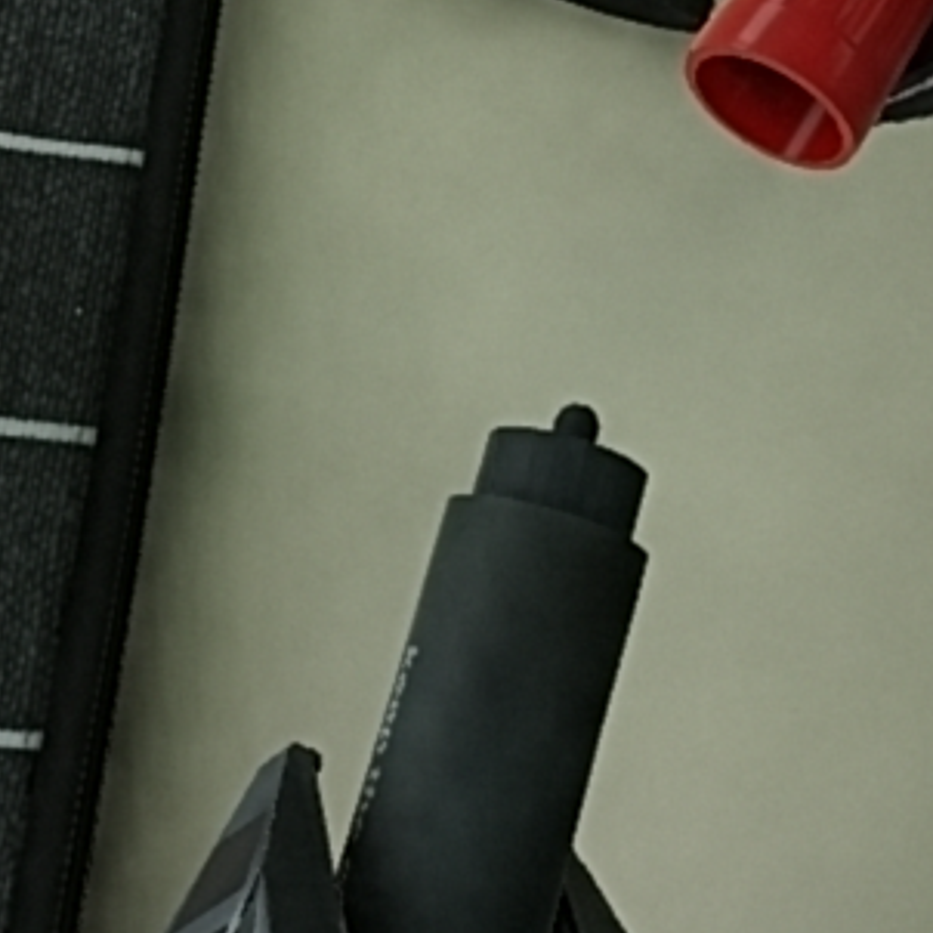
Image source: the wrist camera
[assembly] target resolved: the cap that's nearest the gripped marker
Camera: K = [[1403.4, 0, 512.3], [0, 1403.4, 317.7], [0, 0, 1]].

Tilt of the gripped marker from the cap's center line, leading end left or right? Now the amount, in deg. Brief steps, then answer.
Leading end at [582, 403]
30 mm back along its center line: [492, 725]
If it were straight, that would be at [404, 684]
The difference has a component of 95.6 px right
At about 11.51 px/mm, that's 95.6 / 11.51 = 8.3 mm
Its tail end leans asin(8.3 / 30) = 16° that way, so its leading end points left
So: Left, 16°
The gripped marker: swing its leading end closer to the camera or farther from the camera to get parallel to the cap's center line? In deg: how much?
Closer, 4°
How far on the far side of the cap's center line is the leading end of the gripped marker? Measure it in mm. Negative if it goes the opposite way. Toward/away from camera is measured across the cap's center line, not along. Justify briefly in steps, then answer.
Leading end at [582, 403], cap at [767, 110]
Gap along the axis ≈ 35.4 mm
Pushed straight in, it lands at [770, 109]
Its miss has a component of 2.0 px closer to the camera
Scale that way ≈ 4.53 px/mm
Offset = 2.0 / 4.53 = 0.4 mm
So: -0.4
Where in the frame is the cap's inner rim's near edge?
[789, 76]
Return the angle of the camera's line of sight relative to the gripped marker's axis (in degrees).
74°
